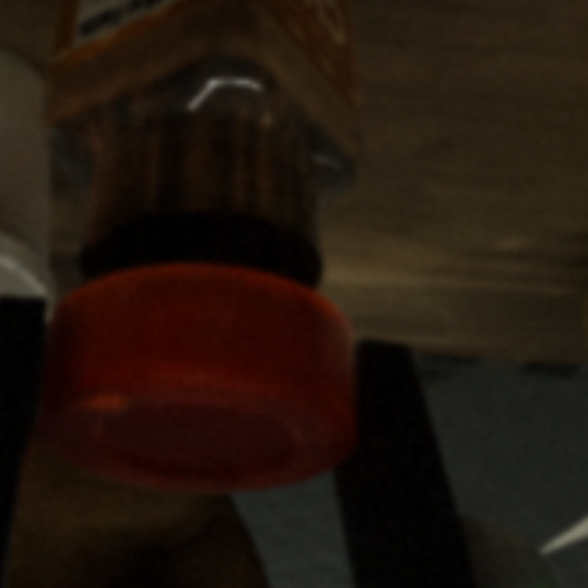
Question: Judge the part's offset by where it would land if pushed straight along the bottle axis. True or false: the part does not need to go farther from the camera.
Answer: True

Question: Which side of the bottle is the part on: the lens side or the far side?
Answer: the far side

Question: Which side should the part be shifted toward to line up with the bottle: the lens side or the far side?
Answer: the lens side
